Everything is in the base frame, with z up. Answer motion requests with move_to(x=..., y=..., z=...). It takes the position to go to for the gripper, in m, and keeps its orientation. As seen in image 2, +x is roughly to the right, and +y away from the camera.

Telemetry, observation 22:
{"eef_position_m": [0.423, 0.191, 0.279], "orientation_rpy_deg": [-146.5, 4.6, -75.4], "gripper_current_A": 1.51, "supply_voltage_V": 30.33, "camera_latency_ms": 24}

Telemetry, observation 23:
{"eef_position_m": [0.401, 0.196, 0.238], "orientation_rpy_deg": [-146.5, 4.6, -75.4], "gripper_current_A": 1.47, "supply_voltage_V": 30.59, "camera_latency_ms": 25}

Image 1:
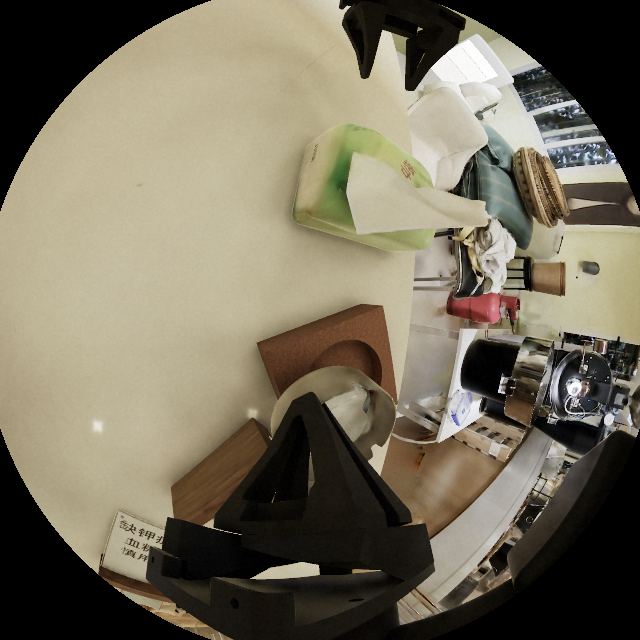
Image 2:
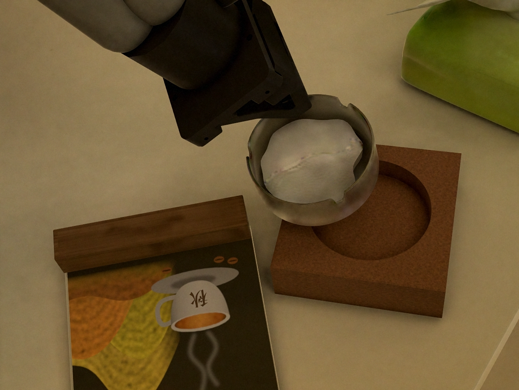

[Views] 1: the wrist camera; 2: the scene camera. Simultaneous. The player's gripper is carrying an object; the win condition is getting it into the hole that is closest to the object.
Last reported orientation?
[-146.5, 4.6, -75.4]

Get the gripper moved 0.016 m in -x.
move_to(x=0.385, y=0.196, z=0.238)

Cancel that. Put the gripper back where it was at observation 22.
move_to(x=0.423, y=0.191, z=0.279)

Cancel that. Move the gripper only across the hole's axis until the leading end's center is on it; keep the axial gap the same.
move_to(x=0.434, y=0.184, z=0.238)
